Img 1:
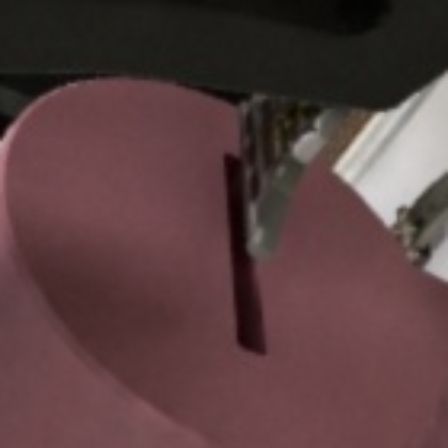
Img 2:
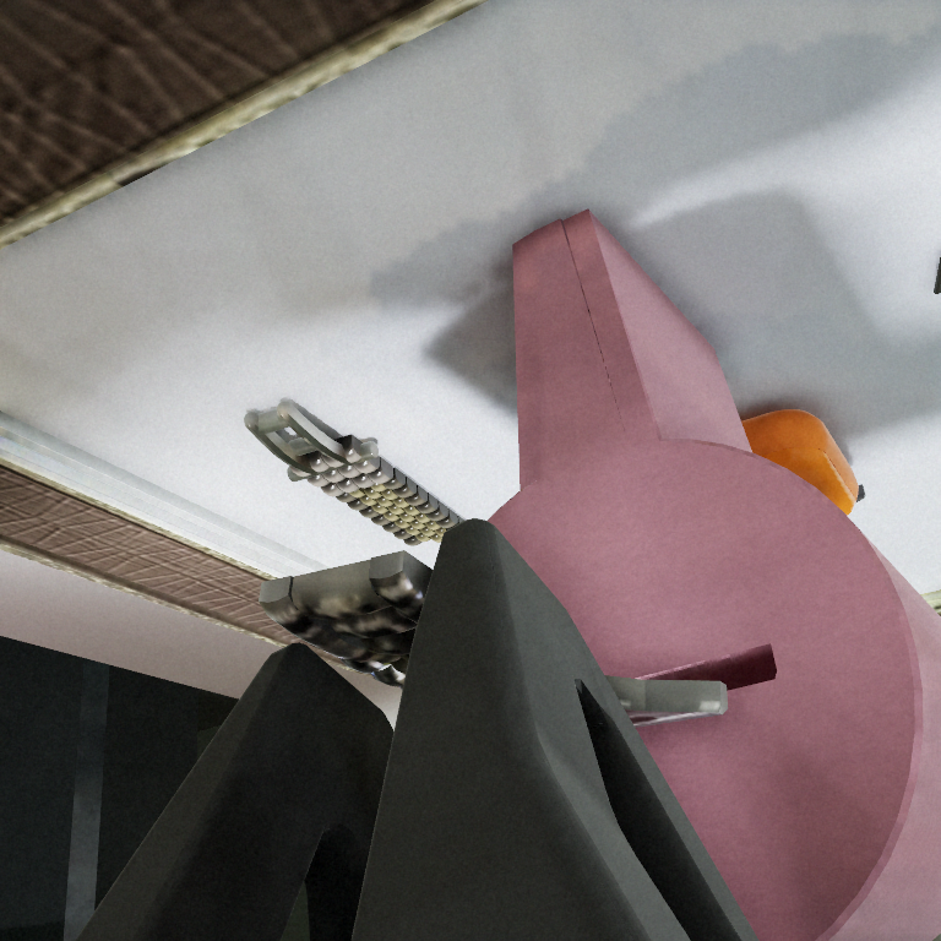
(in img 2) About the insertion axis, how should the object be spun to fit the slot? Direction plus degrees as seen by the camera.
CCW 6°
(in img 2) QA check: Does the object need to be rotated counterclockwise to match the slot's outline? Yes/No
Yes
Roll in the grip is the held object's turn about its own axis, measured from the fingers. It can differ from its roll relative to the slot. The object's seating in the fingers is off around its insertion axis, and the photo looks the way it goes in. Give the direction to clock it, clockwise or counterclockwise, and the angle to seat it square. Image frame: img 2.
counterclockwise, 19°
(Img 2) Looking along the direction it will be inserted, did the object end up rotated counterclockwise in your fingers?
No
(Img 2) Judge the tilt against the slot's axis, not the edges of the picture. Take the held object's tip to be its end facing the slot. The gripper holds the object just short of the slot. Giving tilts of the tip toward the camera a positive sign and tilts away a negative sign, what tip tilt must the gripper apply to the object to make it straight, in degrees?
-8°
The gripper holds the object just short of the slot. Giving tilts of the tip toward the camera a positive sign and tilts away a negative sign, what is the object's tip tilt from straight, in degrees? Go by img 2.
+8°
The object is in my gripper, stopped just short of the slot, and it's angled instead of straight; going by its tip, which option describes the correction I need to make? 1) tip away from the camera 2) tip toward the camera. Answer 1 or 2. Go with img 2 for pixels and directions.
1
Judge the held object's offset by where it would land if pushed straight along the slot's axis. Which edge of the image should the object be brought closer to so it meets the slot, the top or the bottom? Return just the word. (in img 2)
top
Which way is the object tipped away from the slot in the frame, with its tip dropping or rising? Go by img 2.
dropping
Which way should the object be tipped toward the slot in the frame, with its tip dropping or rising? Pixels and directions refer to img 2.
rising
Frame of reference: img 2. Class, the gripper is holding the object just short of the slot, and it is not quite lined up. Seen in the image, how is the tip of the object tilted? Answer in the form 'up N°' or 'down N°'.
down 4°
